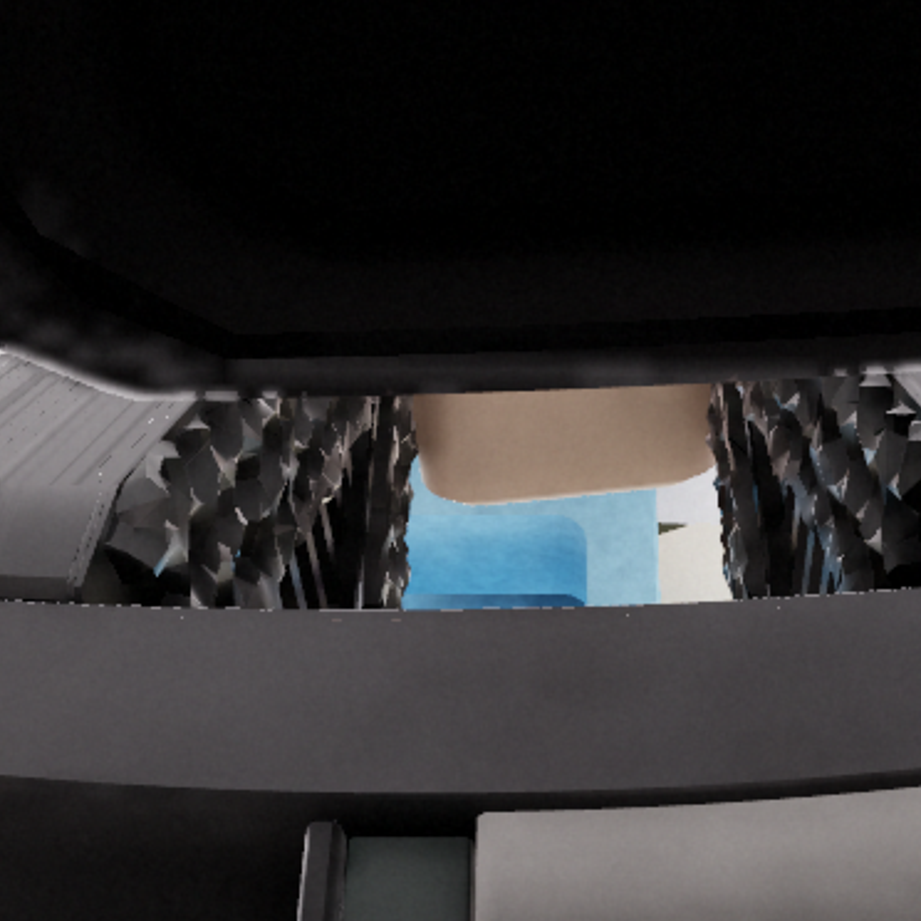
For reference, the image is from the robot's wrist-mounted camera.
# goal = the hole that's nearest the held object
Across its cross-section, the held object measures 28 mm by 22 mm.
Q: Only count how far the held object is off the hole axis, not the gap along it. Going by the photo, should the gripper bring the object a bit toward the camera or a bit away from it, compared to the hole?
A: A bit toward the camera, 1 mm.
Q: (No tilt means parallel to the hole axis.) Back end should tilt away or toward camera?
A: toward
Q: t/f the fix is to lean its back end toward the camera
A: true
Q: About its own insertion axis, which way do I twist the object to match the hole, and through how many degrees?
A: Clockwise, through 7 degrees.
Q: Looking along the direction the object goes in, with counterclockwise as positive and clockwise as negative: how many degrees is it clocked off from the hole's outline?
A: 7°
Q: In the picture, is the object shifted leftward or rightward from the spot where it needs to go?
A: It's shifted rightward.
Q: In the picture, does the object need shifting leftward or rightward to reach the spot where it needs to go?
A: It needs shifting leftward.
